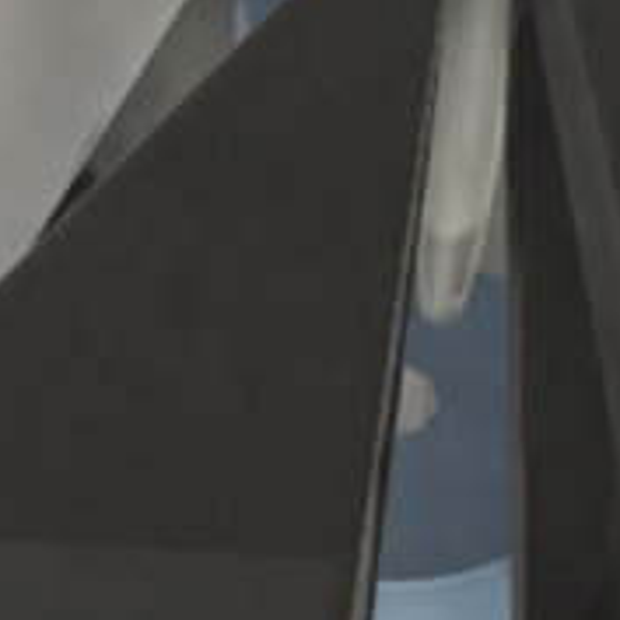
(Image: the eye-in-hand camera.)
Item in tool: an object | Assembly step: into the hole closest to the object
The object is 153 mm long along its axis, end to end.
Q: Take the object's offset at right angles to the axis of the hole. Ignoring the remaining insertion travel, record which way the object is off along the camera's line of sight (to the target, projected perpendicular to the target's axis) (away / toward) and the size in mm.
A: Away, 1.8 mm
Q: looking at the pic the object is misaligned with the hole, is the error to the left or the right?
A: to the right
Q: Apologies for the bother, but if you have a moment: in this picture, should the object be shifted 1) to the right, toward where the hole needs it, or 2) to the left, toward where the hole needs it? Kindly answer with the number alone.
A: 2
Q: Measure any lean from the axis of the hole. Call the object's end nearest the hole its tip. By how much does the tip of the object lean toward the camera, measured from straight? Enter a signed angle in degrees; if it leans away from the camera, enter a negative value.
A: -7.1°
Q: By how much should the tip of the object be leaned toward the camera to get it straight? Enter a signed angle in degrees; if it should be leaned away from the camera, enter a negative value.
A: 7.1°
